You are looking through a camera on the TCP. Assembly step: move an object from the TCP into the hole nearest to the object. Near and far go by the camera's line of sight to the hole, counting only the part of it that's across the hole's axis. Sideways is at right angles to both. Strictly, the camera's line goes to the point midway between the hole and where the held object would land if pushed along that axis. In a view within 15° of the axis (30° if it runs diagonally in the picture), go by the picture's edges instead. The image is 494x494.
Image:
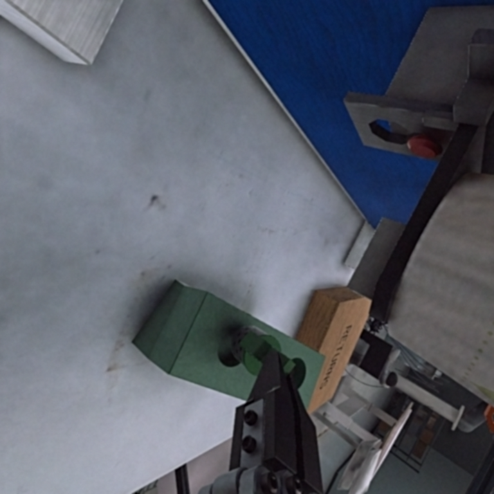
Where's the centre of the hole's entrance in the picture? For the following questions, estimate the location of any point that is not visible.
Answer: (234, 347)
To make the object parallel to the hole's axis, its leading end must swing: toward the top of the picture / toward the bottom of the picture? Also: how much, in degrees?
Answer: 8 degrees down
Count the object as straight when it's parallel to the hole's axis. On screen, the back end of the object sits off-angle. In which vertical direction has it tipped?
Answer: Down
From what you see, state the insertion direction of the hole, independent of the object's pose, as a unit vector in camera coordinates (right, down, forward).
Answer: [-0.61, -0.03, 0.79]
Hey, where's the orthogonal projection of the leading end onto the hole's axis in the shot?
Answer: (236, 348)
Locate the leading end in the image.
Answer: (244, 341)
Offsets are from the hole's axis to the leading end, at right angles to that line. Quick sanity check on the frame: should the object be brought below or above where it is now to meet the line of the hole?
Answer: Below
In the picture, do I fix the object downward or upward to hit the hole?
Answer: Fix it downward in the picture.
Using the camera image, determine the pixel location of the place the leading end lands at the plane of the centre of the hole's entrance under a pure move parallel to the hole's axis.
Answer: (242, 340)
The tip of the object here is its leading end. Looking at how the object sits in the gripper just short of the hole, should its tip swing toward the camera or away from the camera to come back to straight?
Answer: Its tip should swing 11° toward the camera.
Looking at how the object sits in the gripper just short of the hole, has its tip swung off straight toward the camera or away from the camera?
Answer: Its tip has swung 11° away from the camera.
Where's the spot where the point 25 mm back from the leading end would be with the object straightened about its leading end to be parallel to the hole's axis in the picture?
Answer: (269, 351)
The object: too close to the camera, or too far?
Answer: Too far
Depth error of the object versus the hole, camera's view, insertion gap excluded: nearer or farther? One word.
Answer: farther
